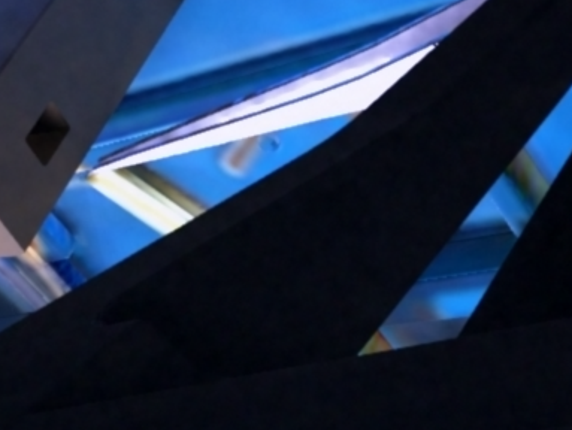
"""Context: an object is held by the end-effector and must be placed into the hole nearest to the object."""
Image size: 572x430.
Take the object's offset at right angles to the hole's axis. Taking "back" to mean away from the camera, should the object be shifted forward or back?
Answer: forward
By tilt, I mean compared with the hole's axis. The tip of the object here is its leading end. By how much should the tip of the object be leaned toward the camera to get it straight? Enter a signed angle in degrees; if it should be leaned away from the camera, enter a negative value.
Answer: 3°
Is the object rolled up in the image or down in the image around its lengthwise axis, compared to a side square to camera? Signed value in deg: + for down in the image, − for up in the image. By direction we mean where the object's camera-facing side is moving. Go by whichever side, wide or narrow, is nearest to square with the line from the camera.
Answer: 30
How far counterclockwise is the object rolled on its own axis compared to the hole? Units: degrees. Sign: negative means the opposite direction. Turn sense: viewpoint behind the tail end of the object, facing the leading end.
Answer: -2
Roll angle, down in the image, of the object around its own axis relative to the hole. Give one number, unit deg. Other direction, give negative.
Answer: -2
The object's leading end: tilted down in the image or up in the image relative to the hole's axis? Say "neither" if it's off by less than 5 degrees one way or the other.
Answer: Down
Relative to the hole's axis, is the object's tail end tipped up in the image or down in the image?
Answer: Up
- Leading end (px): x=97, y=165
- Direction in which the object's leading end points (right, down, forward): [-0.78, 0.26, 0.57]
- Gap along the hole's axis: 0.0004 m
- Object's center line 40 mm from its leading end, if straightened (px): x=413, y=130
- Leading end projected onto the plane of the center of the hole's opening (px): x=94, y=165
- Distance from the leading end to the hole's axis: 0.0081 m
